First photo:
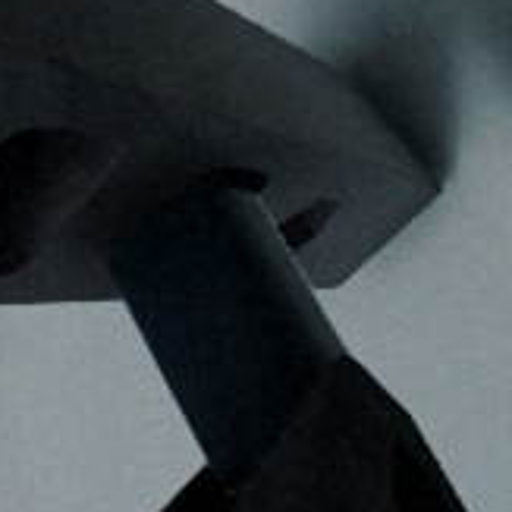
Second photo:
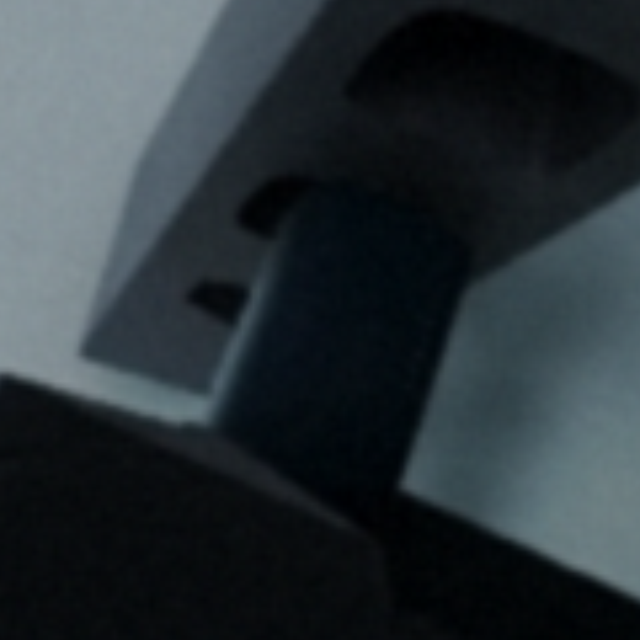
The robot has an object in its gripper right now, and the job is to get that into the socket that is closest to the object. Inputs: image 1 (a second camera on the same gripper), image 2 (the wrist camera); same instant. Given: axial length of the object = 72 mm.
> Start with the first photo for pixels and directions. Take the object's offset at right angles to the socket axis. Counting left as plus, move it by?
-1.7 mm

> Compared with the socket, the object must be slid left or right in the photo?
Right

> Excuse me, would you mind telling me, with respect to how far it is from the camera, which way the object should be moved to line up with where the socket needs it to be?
Farther from the camera

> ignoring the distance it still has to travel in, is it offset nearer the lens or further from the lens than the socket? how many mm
nearer the lens, 9.2 mm

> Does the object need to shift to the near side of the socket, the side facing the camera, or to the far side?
far

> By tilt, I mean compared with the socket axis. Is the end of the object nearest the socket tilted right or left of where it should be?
right
